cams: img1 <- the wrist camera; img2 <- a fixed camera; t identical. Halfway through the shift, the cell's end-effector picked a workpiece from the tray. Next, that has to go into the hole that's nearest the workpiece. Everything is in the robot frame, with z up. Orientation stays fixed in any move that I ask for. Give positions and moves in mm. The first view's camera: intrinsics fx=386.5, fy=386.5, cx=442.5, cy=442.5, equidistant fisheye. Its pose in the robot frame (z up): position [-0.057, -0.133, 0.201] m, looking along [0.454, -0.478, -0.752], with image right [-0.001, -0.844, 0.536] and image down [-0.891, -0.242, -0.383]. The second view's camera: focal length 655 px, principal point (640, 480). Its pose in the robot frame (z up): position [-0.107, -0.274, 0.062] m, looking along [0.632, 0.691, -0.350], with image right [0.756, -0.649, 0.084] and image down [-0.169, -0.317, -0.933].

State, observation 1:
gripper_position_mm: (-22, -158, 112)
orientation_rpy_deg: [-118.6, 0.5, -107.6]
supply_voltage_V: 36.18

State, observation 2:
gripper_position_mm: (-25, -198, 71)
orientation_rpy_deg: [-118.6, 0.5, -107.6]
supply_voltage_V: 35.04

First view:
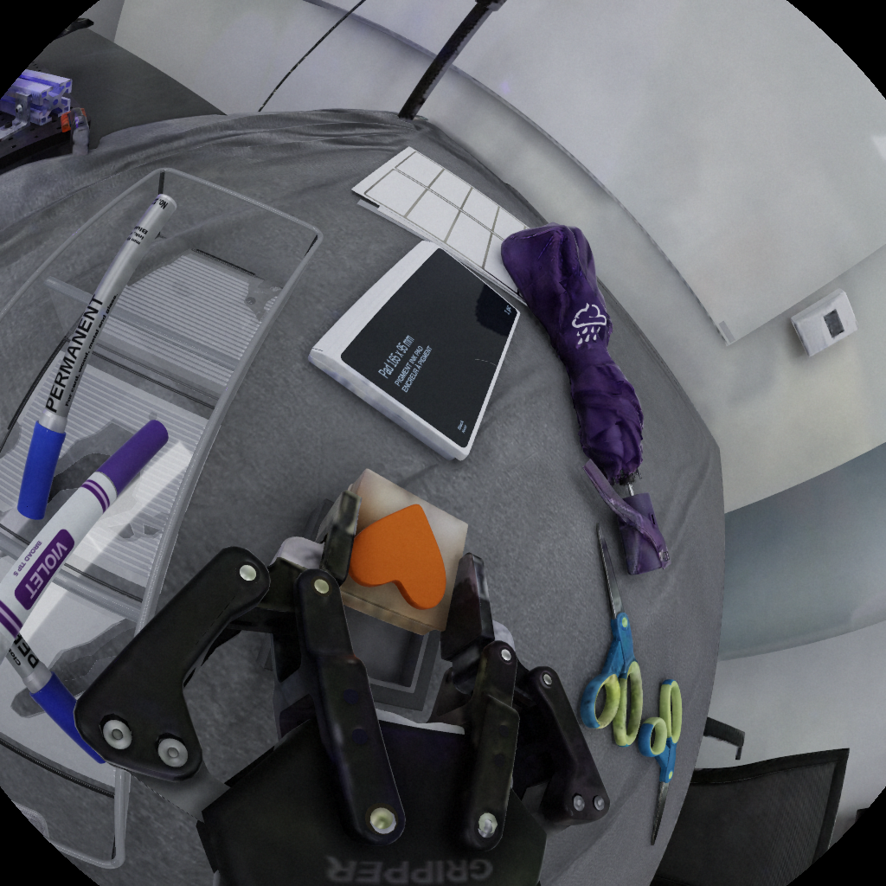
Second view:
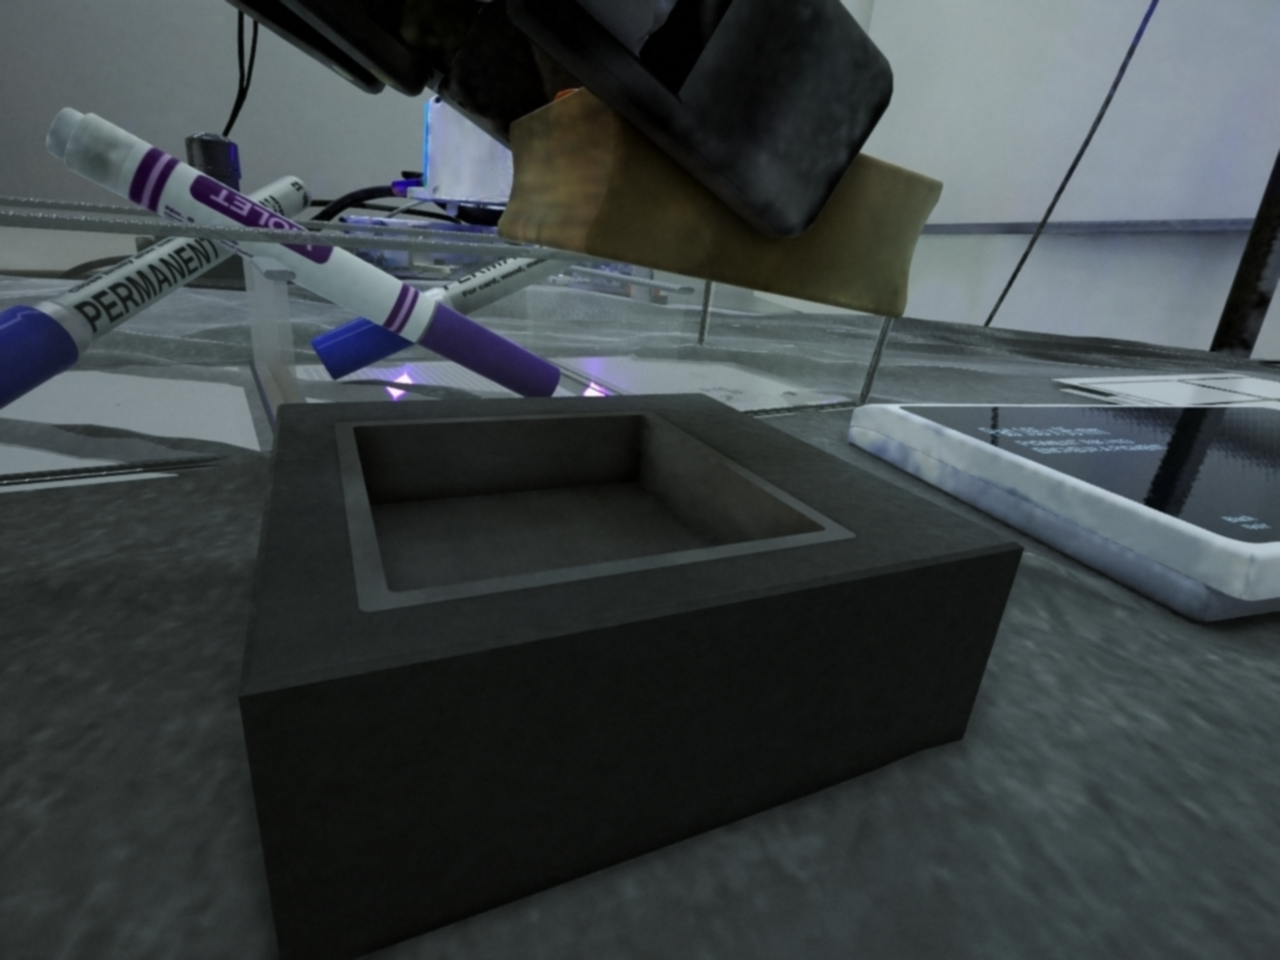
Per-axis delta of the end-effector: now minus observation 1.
(-3, -40, -41)
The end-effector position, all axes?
(-25, -198, 71)
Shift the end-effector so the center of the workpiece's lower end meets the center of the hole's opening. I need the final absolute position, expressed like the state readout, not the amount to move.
(-51, -206, 45)
